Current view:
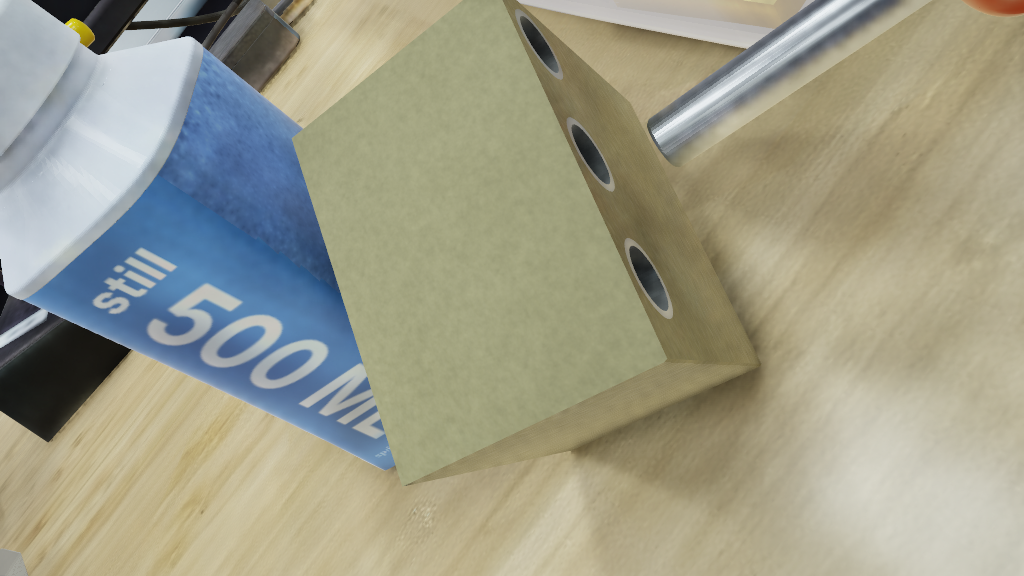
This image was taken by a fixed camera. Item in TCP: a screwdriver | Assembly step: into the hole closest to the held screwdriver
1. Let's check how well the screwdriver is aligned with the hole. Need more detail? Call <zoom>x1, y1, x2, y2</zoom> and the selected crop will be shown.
<zoom>420, 0, 830, 410</zoom>
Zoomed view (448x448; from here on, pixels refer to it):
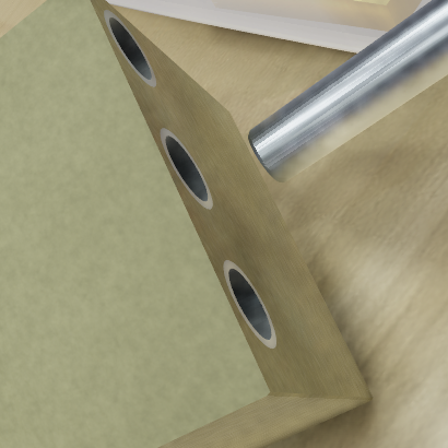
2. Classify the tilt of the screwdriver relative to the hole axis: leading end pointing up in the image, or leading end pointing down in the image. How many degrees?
down, 3.2°
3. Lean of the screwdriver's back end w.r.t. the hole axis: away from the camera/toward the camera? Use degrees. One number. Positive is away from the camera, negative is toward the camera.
-3.1
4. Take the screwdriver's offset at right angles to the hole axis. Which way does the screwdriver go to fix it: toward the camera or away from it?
Toward the camera, 4.2 mm.
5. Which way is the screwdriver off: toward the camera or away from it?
Away from the camera, 4.2 mm.
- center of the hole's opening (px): (187, 168)
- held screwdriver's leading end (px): (264, 158)
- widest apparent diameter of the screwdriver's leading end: 63 px
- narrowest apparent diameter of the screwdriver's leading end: 13 px
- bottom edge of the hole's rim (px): (206, 201)
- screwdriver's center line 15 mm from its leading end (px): (346, 102)
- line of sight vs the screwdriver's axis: 78.6°
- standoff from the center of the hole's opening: 0.0108 m
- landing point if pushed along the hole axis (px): (208, 192)
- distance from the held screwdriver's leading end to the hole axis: 0.0067 m
